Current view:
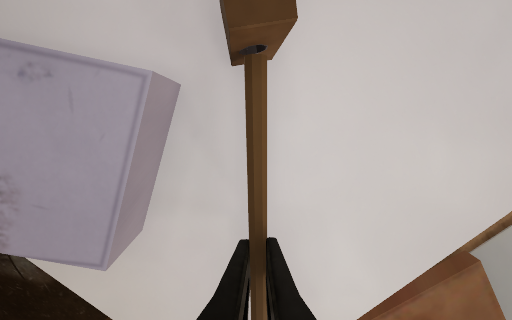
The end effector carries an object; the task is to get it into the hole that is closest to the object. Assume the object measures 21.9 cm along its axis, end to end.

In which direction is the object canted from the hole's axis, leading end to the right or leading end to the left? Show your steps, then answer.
Leading end at (255, 56)
50 mm back along its center line: (257, 181)
If it were straight, that would be at (275, 179)
The difference has a component of 18.4 px to the left
At about 2.27 px/mm, that's 18.4 / 2.27 = 8.1 mm
Its rear end leans asin(8.1 / 50) = 9° that way, so its leading end points to the right
Answer: right

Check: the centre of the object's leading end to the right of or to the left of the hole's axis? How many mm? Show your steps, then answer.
Leading end at (255, 56), hole at (253, 50)
Gap along the axis ≈ 2.9 mm
Pushed straight in, it lands at (254, 48)
Its miss has a component of 0.8 px to the right
Scale that way ≈ 2.64 px/mm
Offset = 0.8 / 2.64 = 0.3 mm
Answer: right, 0.3 mm
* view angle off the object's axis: 76°
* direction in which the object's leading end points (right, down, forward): [-0.01, -0.97, -0.24]
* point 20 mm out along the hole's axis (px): (262, 103)
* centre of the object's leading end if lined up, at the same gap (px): (254, 58)
